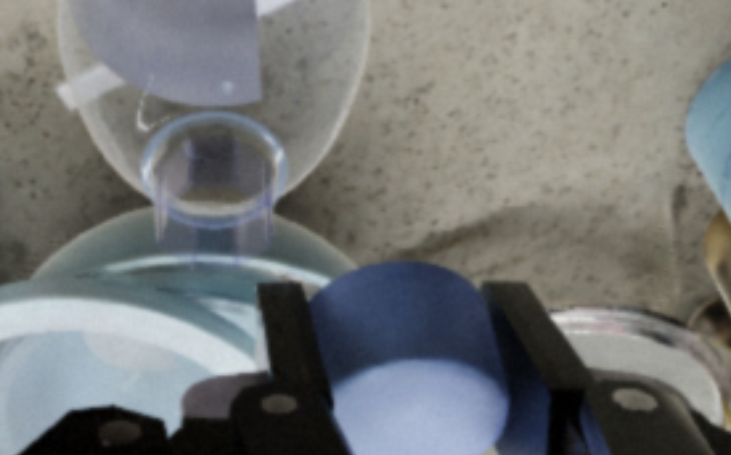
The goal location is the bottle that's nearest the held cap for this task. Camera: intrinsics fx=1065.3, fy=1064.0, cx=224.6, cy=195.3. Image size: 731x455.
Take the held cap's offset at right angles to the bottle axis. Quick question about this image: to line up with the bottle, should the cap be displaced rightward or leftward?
It should be displaced leftward.
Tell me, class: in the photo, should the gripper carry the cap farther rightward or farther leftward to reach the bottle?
It should carry it farther leftward.
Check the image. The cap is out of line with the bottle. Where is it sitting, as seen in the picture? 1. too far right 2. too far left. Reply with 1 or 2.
1
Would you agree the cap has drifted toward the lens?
Yes
